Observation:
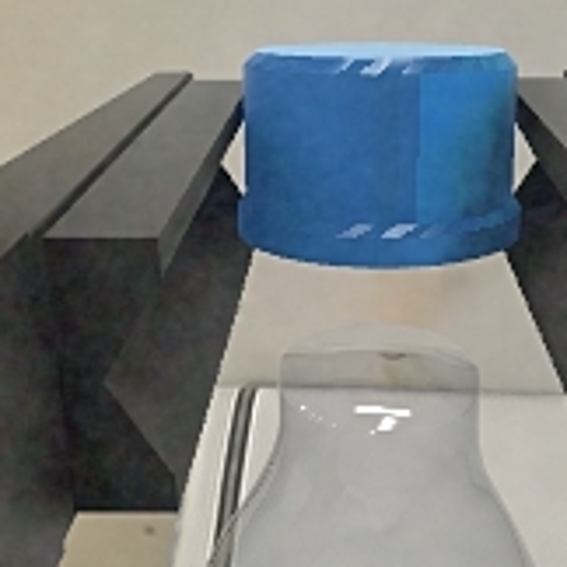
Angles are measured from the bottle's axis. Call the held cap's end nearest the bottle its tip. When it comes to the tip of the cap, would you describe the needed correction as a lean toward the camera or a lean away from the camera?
Away
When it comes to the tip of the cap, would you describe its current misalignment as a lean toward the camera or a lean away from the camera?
Toward
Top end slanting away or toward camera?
away
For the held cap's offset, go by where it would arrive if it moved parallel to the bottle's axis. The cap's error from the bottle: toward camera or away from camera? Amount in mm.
Toward camera, 3.0 mm.
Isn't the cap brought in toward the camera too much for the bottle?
Yes
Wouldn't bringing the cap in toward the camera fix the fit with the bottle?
No
